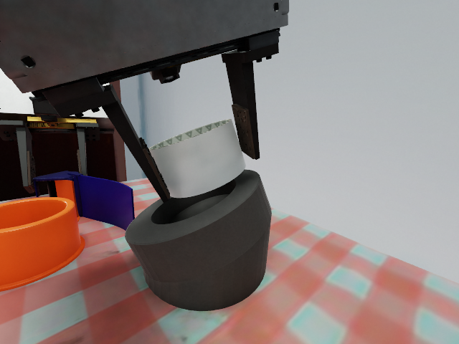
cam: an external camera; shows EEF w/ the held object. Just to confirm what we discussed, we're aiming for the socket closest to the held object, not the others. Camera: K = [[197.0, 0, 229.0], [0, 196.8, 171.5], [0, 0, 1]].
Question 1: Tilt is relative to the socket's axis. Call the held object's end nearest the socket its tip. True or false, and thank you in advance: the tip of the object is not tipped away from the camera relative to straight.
False
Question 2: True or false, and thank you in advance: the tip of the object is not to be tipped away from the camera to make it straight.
True
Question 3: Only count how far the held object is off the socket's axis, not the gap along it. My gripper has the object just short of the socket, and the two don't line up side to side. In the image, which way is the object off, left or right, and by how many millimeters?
Right, 19.0 mm
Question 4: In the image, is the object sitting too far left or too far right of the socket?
Right
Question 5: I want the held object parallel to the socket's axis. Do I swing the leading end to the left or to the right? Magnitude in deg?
Right, 0.9°
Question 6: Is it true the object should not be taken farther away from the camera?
Yes
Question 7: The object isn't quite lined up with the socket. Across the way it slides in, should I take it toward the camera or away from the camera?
toward
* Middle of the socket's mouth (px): [194, 197]
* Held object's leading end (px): [206, 176]
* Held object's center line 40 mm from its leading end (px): [191, 137]
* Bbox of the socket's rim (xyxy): [150, 177, 236, 224]
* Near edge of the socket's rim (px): [198, 213]
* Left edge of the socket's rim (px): [151, 216]
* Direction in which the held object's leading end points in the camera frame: [0.32, 0.89, 0.32]
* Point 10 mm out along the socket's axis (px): [190, 188]
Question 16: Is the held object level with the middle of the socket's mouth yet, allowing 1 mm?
No
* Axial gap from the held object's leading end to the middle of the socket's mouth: 0.0120 m
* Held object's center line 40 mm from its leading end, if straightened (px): [190, 137]
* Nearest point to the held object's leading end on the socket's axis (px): [189, 186]
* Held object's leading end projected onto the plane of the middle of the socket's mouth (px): [211, 186]
